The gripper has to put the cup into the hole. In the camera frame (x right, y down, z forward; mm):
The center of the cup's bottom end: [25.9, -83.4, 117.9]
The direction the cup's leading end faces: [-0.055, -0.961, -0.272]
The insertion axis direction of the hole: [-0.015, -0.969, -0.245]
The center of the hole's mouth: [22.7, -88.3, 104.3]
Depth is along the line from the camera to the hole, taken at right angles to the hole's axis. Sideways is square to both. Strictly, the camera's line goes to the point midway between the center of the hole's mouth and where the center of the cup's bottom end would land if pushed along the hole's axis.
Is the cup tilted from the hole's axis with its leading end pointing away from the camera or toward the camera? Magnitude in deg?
toward, 2°
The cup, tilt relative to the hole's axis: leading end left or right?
left
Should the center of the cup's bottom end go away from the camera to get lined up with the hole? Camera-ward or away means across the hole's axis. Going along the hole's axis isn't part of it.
no
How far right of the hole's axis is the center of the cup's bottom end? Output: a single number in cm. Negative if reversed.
0.08
